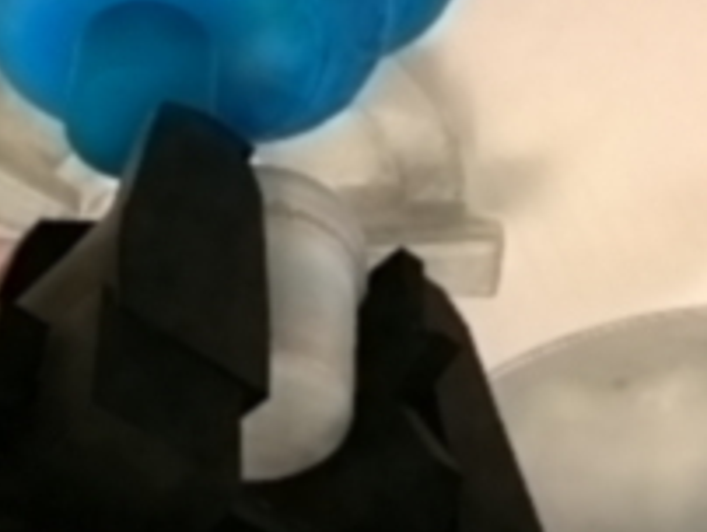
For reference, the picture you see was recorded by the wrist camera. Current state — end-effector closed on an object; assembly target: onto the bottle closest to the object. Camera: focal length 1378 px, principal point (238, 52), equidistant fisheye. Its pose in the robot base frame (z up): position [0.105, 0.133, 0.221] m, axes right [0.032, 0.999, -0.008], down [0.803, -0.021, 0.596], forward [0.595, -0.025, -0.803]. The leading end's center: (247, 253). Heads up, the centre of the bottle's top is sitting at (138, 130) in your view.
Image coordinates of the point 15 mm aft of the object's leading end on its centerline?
(251, 353)
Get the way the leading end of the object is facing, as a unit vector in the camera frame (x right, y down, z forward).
[-0.02, -0.55, 0.83]
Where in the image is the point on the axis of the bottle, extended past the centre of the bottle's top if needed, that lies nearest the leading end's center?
(136, 148)
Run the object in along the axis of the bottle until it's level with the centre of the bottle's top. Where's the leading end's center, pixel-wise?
(247, 233)
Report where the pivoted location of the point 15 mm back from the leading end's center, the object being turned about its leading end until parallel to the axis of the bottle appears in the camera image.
(247, 359)
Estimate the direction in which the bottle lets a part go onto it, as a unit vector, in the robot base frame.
[0.00, 0.00, -1.00]
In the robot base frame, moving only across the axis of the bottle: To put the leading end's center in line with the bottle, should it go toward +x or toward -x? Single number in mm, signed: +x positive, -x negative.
-15
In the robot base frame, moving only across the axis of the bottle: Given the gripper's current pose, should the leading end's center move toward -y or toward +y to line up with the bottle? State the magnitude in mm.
11 mm -y
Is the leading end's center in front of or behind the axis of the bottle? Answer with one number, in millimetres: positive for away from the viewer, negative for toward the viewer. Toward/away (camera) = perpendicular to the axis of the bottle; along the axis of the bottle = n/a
14
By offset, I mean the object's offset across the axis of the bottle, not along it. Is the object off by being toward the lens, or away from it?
Away from the lens, 14 mm.
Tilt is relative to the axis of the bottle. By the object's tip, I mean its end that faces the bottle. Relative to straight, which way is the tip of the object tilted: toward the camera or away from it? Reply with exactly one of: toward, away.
away
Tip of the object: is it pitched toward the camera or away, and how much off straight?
Away, 3°
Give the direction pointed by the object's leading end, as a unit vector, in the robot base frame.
[0.05, -0.03, -1.00]
